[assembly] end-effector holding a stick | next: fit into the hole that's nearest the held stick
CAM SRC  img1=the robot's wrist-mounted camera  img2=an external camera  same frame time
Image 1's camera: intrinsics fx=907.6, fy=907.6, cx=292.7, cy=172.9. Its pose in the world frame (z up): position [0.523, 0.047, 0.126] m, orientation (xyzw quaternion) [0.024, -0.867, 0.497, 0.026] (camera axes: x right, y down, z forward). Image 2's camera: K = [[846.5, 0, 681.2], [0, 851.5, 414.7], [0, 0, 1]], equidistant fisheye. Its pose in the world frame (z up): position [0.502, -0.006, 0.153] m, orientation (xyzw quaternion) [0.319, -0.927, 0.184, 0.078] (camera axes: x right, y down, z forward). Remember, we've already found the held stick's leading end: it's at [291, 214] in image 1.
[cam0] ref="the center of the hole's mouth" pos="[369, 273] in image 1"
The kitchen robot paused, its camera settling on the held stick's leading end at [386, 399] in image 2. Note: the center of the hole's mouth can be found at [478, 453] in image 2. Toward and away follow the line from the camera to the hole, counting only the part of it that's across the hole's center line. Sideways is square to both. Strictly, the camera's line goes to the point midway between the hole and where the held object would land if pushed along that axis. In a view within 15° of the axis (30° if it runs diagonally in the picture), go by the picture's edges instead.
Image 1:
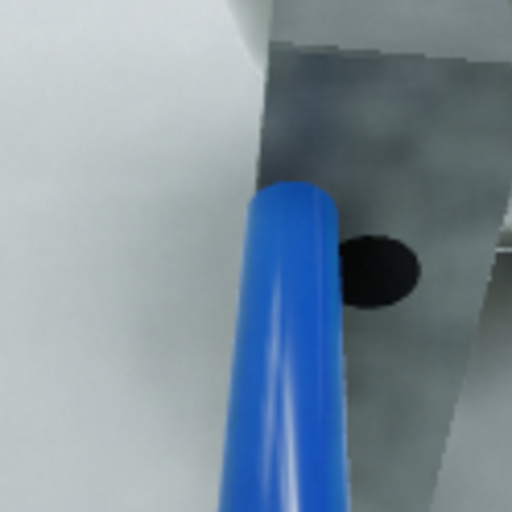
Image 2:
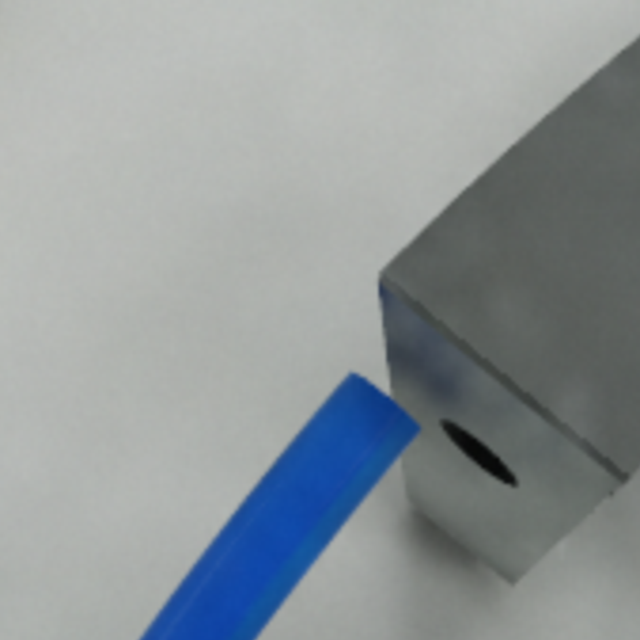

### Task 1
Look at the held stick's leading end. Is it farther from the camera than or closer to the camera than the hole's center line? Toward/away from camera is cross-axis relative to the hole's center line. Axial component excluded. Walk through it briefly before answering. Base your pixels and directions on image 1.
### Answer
Image 1: leading end at [291, 214], hole at [369, 273]
Image 2: leading end at [386, 399], hole at [478, 453]
Let g be the gap along the axis, d the offset away from image 1's camera, and s the offset to the right in image 1
s ≈ -7.0 mm
In image 1 it looks -5.7 mm out along the axis: 0.6 g + 0.8 d + 0.05 s = -5.7
In image 2 it looks 1.7 mm out along the axis: 0.98 g + 0.21 d - 0.05 s = 1.7
Solving: g = 3.3 mm, d = -9.2 mm
=> closer
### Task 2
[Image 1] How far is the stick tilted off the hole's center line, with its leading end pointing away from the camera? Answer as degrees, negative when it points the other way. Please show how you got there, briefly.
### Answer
If it were straight, the stick would be seen about 33° from end-on
It's seen about 38° from end-on
Its rear end leans 38 - 33 = 5° farther from the camera, so its leading end points closer to the camera
=> -5
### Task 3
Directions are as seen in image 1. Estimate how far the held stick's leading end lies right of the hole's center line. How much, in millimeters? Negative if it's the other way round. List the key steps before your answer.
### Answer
Leading end at [291, 214], hole at [369, 273]
Gap along the axis ≈ 3.3 mm
Pushed straight in, it lands at [291, 195]
Its miss has a component of 75.0 px left
Scale that way ≈ 10.71 px/mm
Offset = 75.0 / 10.71 = 7.0 mm
=> -7.0
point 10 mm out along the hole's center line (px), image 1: [376, 342]
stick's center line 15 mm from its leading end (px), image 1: [285, 338]
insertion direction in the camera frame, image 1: [0.02, -0.50, 0.86]
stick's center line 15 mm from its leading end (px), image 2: [274, 534]
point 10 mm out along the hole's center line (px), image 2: [411, 534]
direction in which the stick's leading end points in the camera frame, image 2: [0.58, -0.75, 0.31]
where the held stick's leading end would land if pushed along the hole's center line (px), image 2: [411, 371]
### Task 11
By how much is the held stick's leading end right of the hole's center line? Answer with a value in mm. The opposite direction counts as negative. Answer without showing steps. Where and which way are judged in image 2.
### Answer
-9.5
